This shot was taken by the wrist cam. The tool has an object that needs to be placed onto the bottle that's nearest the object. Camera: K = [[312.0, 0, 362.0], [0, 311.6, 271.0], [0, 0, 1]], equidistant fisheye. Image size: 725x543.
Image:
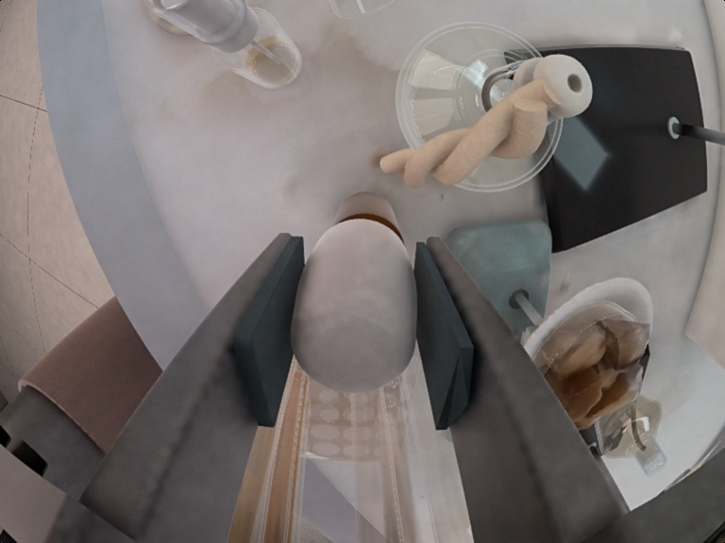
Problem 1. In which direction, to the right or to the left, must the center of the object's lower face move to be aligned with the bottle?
Right

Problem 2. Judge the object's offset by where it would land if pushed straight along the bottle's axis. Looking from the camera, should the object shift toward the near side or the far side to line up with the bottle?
Far side

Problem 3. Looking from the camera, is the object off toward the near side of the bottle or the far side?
Near side

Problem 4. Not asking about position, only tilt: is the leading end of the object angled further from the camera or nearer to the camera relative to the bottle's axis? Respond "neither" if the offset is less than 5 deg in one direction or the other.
neither

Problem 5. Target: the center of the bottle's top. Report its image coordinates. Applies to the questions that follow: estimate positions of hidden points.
(365, 255)

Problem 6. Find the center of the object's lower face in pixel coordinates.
(360, 265)

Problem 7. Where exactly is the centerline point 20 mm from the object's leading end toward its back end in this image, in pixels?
(357, 296)

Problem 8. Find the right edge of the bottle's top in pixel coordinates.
(404, 255)

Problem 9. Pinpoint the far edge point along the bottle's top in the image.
(365, 290)

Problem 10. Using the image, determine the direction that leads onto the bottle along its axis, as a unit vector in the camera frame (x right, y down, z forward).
[0.00, -0.40, 0.92]

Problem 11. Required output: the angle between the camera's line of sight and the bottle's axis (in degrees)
20

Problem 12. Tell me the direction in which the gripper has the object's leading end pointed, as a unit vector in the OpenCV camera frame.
[0.03, -0.39, 0.92]

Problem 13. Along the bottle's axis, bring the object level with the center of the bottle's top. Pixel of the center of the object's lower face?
(360, 241)

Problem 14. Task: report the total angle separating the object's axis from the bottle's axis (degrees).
2
